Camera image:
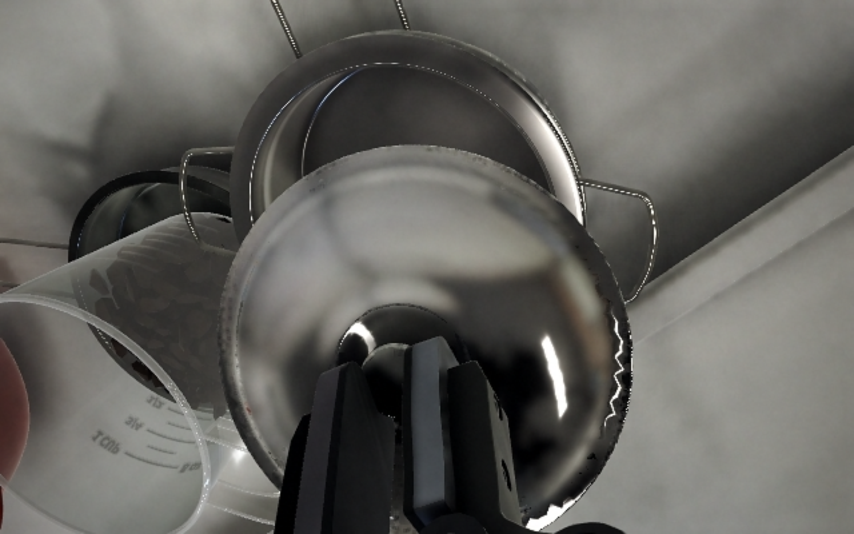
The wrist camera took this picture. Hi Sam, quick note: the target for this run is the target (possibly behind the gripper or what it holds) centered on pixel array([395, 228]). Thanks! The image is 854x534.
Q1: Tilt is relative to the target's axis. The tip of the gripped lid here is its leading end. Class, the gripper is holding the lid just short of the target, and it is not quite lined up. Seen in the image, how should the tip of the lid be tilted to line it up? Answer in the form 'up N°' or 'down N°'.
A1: up 17°

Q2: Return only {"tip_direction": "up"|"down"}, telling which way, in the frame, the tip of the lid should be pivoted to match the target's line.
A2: {"tip_direction": "up"}

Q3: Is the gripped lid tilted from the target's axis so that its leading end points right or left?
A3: left

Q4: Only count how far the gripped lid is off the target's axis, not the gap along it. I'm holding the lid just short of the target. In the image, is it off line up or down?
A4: down

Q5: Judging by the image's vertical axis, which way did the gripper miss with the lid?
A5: Down

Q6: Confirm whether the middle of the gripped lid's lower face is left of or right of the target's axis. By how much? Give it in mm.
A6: right, 15 mm

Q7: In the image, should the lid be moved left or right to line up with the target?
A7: Left
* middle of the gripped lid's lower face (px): [413, 359]
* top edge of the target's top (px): [391, 32]
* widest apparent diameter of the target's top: 376 px
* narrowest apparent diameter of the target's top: 330 px
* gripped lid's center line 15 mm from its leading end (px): [397, 380]
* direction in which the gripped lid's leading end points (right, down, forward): [0.19, -0.14, 0.97]
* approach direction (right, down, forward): [0.25, -0.42, 0.87]
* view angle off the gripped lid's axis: 20 deg
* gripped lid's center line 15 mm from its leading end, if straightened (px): [393, 400]
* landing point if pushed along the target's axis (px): [450, 283]
